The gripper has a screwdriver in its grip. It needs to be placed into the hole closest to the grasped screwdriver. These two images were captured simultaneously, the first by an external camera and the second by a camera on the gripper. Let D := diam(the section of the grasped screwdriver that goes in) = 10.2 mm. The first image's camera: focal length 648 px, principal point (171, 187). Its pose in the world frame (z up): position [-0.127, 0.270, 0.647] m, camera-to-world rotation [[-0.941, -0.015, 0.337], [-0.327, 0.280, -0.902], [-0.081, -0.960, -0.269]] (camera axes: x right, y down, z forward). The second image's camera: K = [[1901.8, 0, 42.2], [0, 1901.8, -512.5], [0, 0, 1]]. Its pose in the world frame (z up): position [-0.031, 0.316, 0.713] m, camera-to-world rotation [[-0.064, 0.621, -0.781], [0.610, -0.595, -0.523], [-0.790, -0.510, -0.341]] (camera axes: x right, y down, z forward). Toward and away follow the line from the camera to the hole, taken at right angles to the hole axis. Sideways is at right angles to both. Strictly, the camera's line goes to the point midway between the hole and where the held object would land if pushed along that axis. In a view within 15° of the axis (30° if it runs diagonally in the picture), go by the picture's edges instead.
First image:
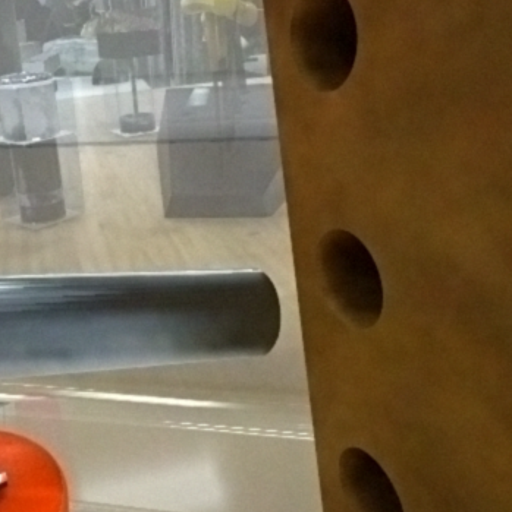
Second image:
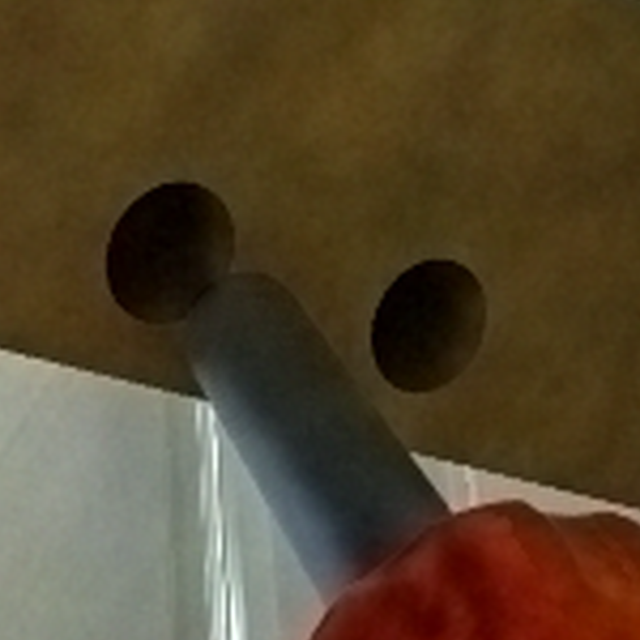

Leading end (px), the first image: (260, 311)
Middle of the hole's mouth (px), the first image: (346, 279)
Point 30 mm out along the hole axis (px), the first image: (115, 346)
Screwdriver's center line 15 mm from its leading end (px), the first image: (139, 318)
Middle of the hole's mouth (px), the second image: (171, 252)
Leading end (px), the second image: (240, 330)
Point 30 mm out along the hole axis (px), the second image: (349, 422)
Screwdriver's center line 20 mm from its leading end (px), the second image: (320, 453)
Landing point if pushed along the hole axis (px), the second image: (178, 270)
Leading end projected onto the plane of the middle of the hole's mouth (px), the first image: (341, 287)

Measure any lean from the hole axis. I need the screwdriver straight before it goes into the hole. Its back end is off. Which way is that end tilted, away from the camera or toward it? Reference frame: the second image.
Toward the camera.

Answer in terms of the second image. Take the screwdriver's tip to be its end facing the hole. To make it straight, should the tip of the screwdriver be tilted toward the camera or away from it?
The tip should be tilted 9° toward the camera.

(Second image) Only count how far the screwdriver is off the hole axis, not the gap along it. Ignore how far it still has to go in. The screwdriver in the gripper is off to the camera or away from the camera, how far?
Away from the camera, 1.7 mm.

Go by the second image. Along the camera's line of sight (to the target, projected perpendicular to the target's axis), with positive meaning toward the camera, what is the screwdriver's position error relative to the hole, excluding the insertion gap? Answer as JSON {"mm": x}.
{"mm": -1.7}

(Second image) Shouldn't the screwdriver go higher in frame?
Yes

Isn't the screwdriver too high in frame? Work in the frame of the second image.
No

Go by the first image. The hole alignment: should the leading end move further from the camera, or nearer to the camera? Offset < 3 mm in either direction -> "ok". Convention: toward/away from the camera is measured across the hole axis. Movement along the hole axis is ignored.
ok
